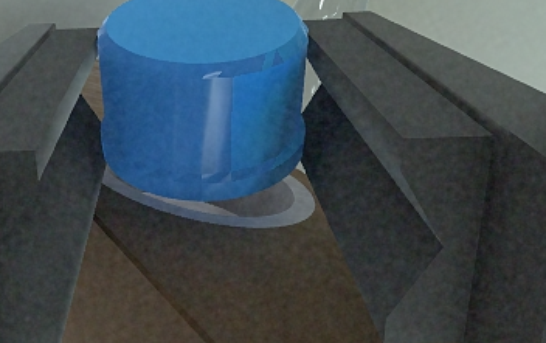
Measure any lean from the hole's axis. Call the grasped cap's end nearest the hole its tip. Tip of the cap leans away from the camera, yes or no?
Yes

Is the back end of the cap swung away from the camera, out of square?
No

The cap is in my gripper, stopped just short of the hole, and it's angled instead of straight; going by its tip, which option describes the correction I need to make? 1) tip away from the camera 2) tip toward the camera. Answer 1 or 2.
2

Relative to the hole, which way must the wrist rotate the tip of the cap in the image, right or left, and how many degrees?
Left, 11 degrees

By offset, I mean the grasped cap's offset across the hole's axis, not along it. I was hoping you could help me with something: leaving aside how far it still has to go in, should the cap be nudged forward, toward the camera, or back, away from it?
back

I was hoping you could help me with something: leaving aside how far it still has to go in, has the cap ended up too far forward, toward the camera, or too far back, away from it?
forward

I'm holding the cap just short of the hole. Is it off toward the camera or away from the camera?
It's off toward the camera.

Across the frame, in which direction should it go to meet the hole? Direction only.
right
